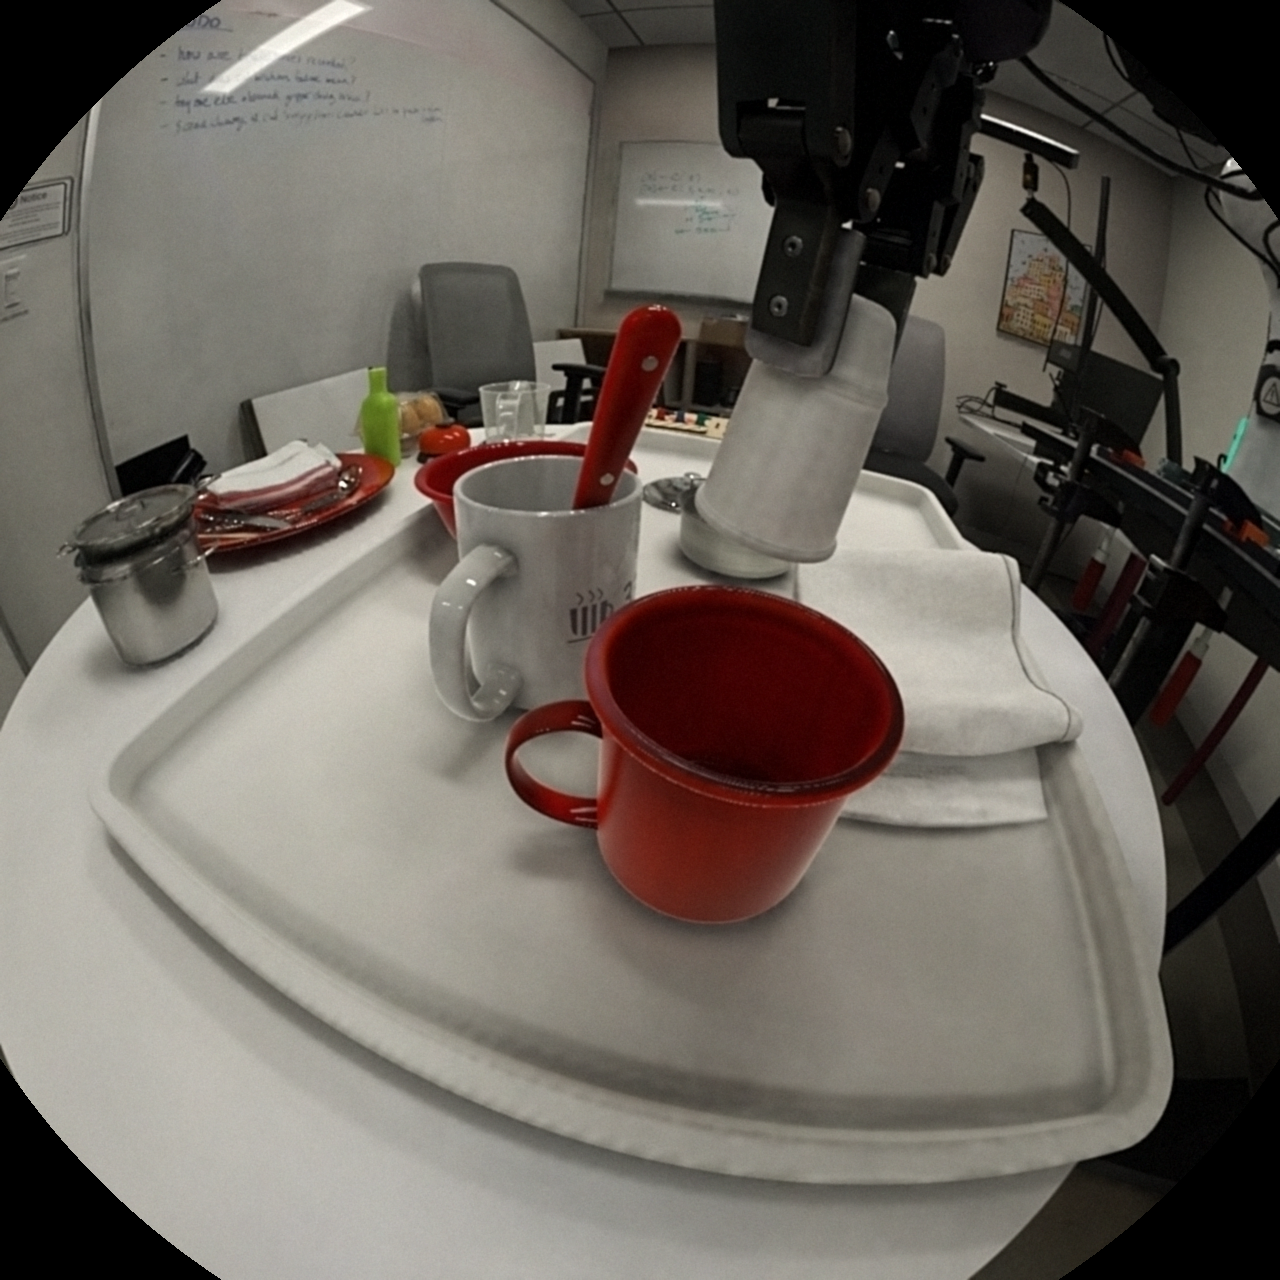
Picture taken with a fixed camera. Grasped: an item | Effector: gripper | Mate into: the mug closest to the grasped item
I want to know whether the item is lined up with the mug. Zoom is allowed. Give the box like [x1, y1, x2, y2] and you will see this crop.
[440, 320, 1020, 900]
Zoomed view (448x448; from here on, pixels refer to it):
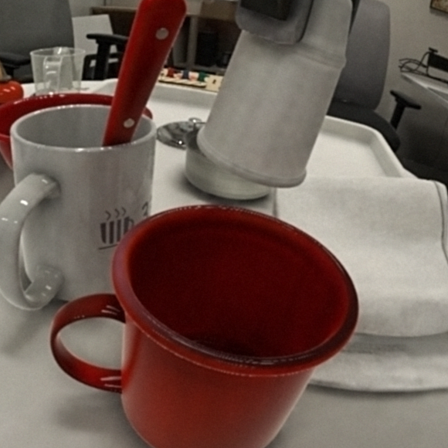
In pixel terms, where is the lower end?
[251, 155]
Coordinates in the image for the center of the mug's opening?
[241, 267]
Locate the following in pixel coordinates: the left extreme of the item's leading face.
[197, 135]
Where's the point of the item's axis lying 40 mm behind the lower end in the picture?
[287, 62]
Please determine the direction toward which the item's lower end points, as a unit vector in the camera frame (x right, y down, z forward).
[-0.22, 0.74, 0.63]
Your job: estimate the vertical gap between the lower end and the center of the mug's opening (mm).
29 mm
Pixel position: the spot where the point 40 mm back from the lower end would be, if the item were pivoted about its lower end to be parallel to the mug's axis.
[269, 56]
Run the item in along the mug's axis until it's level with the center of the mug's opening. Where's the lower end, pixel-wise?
[238, 219]
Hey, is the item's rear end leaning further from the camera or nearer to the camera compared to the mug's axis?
nearer
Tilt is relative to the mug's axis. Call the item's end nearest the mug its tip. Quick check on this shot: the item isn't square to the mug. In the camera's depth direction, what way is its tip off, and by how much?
Away from the camera, 2°
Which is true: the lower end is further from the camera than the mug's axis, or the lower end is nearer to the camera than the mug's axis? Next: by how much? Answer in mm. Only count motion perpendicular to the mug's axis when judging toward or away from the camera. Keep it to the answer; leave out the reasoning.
further, 34 mm
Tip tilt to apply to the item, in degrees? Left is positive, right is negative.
-10°
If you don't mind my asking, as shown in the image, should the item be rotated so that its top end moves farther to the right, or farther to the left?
Its top end should move 10° farther to the left.
